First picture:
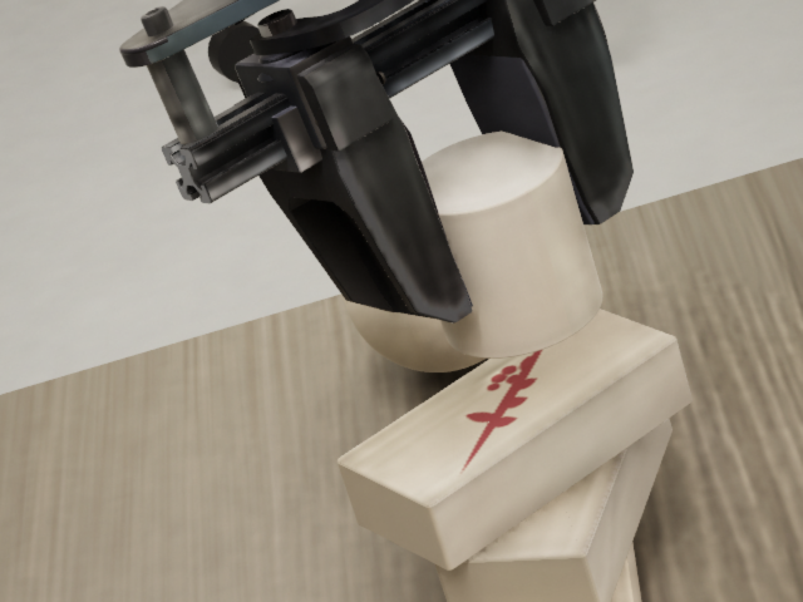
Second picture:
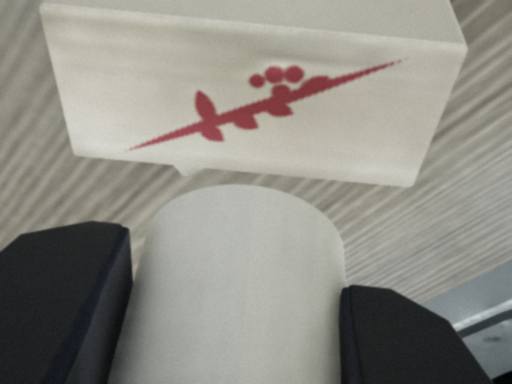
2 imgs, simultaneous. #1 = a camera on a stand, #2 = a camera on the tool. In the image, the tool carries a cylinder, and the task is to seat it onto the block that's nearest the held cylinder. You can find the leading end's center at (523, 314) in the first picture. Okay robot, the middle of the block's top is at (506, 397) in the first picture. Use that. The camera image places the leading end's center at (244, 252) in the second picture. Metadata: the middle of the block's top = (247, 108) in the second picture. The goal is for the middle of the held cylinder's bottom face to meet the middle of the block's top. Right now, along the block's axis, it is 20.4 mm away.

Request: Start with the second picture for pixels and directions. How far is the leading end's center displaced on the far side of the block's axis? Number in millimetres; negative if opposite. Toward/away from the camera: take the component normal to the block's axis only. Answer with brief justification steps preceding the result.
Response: The second picture: leading end at (244, 252), block at (247, 108)
The first picture: leading end at (523, 314), block at (506, 397)
Let g be the gap along the axis, d the offset away from the second picture's camera, and s the offset to the right in the second picture
s ≈ 2.0 mm
In the second picture it looks 21.0 mm out along the axis: 0.61 g + 0.79 d - 0.01 s = 21.0
In the first picture it looks 13.3 mm out along the axis: 0.86 g - 0.44 d + 0.25 s = 13.3
Solving: g = 20.4 mm, d = 10.8 mm
=> +10.8
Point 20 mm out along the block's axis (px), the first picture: (479, 306)
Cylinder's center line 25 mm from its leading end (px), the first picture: (487, 193)
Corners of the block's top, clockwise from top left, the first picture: (333, 459), (578, 298), (679, 335), (428, 506)
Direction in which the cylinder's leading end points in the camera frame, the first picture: [0.27, 0.85, 0.46]
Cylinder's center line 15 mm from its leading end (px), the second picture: (235, 345)
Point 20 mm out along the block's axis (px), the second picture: (236, 199)
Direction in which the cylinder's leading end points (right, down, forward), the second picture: [0.06, -0.71, 0.70]
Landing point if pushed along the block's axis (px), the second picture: (253, 159)
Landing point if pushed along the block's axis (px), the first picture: (551, 408)

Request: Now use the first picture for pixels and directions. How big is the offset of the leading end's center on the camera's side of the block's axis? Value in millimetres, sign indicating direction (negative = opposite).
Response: +8.4

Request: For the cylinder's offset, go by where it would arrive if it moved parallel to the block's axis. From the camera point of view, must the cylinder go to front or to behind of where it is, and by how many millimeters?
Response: To behind, 8.4 mm
